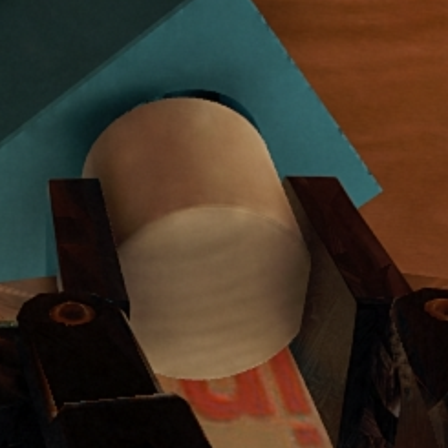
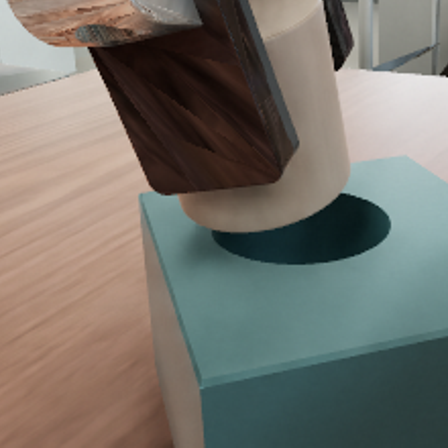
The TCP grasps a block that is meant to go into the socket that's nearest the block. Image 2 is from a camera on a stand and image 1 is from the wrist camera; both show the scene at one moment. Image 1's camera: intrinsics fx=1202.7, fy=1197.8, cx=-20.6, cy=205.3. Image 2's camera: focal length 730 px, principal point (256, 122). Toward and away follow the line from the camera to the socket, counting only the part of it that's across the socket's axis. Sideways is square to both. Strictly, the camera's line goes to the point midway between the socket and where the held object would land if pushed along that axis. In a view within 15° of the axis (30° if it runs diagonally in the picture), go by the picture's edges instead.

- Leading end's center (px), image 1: (175, 180)
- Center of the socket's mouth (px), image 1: (172, 171)
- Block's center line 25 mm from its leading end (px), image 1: (201, 277)
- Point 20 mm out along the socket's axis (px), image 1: (221, 248)
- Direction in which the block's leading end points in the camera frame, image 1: [0.00, -0.54, 0.84]
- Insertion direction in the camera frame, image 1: [-0.23, -0.59, 0.78]
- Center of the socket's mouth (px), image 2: (300, 222)
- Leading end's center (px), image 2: (264, 181)
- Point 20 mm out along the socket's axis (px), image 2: (296, 110)
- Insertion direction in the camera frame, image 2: [0.05, 0.96, 0.28]
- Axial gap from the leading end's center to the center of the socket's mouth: 8.3 mm
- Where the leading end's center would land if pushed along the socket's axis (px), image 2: (267, 227)
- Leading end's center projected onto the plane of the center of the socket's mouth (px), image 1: (156, 149)
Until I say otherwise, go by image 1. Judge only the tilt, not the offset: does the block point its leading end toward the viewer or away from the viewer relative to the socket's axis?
Away
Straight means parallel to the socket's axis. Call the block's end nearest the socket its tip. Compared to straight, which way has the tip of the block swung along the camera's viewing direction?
Away from the camera
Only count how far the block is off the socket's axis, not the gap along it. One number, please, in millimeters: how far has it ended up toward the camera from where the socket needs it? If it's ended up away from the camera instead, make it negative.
+5.7 mm
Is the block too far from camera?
No
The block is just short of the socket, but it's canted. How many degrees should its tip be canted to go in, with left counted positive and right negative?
+9°
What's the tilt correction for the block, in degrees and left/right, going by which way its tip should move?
9° left
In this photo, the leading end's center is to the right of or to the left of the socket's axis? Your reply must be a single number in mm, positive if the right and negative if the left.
-0.3
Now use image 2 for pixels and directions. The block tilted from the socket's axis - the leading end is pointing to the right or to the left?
Right
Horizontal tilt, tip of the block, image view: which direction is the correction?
Left
